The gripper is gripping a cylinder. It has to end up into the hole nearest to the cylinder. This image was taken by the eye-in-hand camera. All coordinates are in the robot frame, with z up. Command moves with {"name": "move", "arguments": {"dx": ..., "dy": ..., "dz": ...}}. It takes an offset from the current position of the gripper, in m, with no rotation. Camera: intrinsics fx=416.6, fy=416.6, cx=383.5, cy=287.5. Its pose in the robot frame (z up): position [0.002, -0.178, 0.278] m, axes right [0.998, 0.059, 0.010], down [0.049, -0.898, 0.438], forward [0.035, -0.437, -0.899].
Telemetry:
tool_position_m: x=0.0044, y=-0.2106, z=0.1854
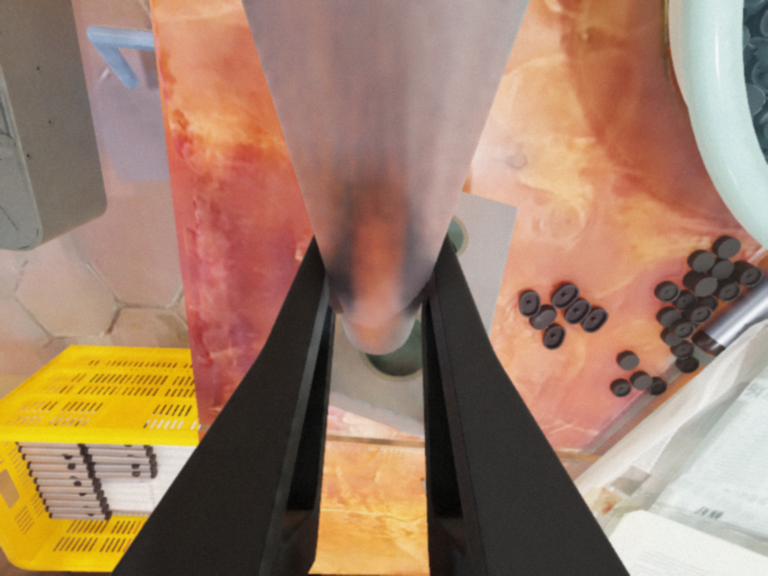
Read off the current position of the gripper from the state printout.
x=0.0044, y=-0.2106, z=0.1854
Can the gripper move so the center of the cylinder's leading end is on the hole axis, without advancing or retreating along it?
{"name": "move", "arguments": {"dx": 0.0082, "dy": 0.0013, "dz": -0.0019}}
